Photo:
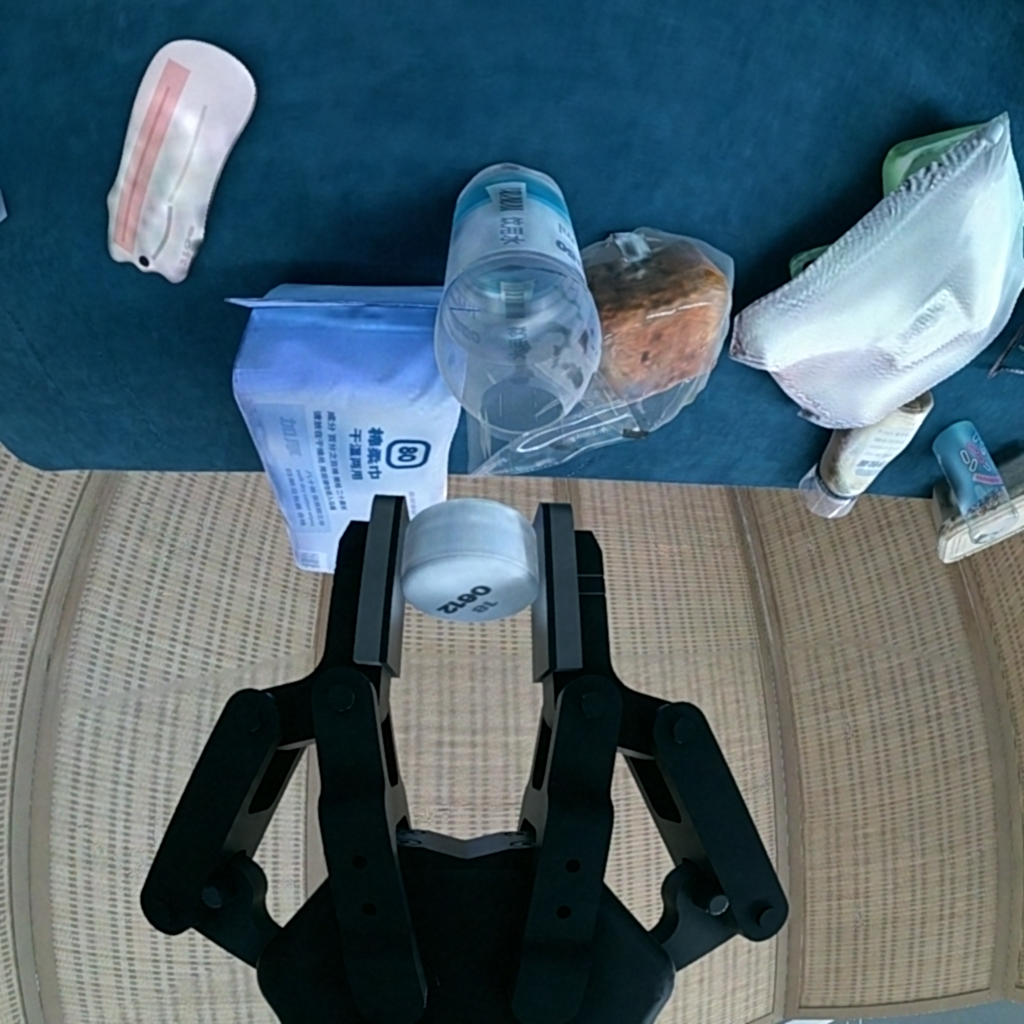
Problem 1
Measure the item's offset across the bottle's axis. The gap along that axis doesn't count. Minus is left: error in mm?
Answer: -14.0 mm
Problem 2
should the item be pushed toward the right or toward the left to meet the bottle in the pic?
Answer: toward the right
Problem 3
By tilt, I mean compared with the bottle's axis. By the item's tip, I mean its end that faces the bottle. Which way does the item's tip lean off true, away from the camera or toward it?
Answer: Away
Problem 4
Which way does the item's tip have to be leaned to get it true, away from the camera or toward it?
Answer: Toward
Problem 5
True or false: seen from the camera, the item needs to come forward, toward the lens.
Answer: False
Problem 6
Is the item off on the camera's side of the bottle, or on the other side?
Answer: the camera's side
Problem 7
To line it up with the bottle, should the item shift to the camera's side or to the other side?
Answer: the other side
